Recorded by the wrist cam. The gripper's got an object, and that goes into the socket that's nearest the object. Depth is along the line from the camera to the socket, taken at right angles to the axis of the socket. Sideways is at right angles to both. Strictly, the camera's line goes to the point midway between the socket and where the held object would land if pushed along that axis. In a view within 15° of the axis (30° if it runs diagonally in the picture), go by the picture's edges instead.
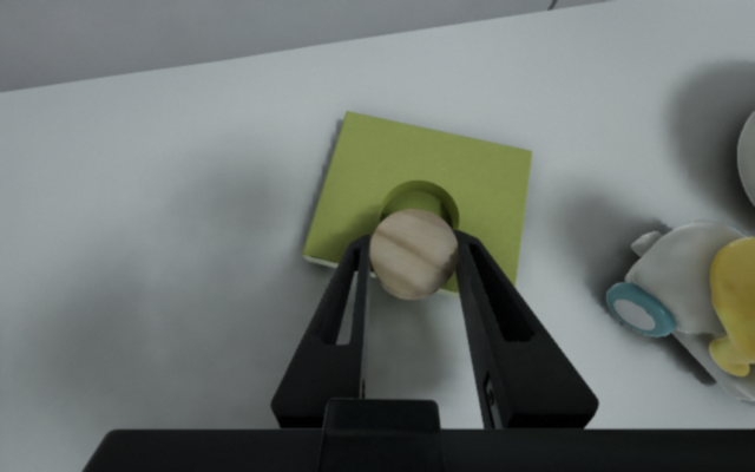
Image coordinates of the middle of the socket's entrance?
[419, 216]
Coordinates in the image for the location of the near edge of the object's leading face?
[394, 296]
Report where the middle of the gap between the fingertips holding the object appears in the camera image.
[412, 241]
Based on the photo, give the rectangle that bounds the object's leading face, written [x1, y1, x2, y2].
[373, 226, 448, 299]
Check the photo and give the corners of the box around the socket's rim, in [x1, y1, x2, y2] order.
[379, 180, 459, 255]
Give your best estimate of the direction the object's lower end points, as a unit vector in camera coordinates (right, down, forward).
[0.05, 0.27, 0.96]
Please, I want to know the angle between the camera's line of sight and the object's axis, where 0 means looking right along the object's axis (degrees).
11°
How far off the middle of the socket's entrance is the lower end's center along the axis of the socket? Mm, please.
6.7 mm
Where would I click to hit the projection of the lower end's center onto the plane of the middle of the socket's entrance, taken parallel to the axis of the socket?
[409, 264]
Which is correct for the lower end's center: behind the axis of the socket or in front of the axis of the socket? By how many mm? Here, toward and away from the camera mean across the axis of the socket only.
In front, 22.0 mm
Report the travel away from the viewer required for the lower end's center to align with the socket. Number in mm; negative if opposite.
22.0
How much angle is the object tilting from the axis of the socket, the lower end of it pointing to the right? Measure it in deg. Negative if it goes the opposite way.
3
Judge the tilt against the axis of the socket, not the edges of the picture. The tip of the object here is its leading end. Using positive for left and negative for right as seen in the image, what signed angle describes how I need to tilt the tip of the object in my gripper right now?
3°
